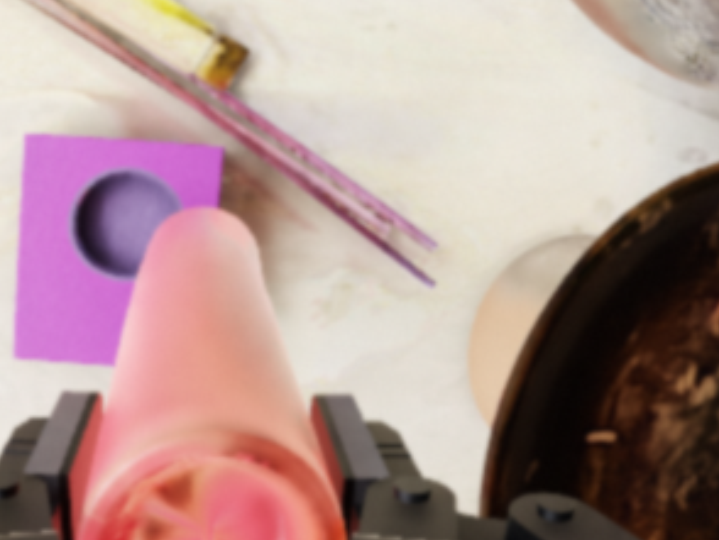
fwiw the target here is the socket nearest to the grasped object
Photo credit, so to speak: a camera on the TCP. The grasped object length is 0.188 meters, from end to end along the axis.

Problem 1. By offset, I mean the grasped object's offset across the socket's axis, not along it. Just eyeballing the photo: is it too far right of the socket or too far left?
It's too far right.
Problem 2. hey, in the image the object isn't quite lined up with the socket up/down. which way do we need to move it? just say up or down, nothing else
up
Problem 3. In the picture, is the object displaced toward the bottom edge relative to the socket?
Yes
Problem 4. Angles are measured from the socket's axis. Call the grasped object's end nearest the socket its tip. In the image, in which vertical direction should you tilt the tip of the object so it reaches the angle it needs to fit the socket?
Down
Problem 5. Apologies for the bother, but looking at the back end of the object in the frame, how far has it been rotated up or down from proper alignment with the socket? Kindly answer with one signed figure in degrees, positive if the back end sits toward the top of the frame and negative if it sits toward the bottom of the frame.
-5.1°
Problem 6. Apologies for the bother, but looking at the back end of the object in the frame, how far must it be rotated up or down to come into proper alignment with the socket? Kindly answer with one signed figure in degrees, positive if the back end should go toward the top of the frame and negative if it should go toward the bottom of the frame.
+5.1°
